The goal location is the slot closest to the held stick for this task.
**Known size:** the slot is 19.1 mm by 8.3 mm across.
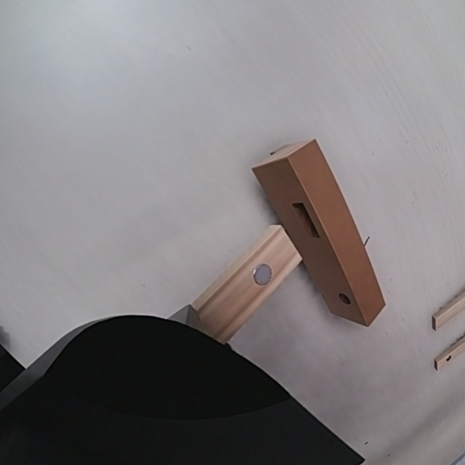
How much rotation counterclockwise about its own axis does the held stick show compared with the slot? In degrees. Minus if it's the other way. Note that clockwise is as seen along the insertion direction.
-1
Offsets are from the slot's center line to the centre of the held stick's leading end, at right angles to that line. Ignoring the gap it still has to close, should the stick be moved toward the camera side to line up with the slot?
No
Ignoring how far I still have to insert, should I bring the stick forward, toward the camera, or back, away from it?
I should bring it back.
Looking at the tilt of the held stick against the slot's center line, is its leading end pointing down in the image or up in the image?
up
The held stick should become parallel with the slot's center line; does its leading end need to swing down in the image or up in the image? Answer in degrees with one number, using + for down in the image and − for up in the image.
5
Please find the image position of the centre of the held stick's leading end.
(286, 242)
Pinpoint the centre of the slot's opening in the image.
(306, 220)
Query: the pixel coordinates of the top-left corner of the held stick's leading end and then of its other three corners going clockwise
(270, 224), (281, 224), (302, 259), (292, 257)
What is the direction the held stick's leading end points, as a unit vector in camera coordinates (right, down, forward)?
[0.66, -0.66, 0.36]
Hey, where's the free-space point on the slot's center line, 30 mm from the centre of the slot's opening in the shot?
(259, 261)
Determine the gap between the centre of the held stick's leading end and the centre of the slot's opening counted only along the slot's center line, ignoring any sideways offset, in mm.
19.3
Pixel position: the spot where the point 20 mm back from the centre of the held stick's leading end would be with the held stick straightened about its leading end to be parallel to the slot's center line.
(250, 273)
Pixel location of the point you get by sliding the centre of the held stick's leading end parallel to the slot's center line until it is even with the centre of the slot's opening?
(317, 215)
